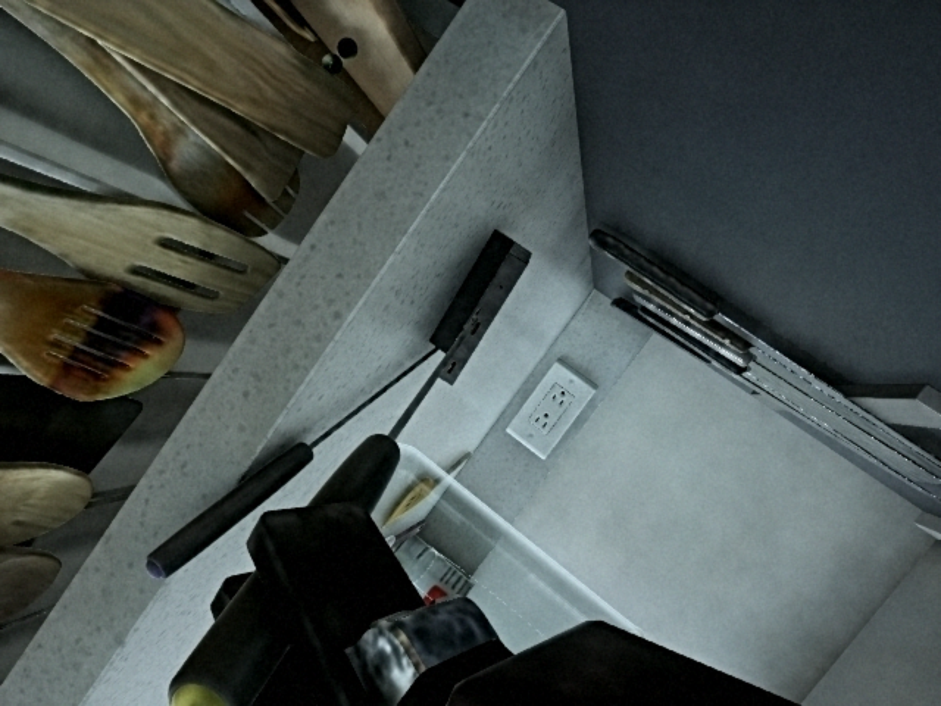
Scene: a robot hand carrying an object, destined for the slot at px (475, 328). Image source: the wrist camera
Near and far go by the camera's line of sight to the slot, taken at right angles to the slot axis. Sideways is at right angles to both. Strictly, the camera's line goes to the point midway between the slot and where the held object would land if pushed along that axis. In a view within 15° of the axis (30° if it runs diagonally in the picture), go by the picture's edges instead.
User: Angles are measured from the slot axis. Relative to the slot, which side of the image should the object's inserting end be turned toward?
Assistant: Left
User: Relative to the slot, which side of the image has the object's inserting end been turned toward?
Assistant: Right
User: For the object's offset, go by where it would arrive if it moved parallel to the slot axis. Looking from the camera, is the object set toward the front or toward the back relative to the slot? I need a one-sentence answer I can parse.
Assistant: It is set toward the front.
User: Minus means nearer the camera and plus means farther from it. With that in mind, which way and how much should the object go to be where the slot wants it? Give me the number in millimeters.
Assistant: +9.9 mm
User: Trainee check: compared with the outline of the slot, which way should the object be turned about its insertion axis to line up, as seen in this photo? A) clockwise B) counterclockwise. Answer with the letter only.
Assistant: A
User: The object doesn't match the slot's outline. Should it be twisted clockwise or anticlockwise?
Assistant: clockwise
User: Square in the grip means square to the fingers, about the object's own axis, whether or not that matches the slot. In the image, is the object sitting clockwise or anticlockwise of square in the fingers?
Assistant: anticlockwise
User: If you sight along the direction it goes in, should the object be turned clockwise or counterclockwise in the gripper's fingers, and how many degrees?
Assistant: Clockwise, 17 degrees
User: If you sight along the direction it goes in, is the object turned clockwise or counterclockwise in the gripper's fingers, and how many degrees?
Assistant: Counterclockwise, 17 degrees
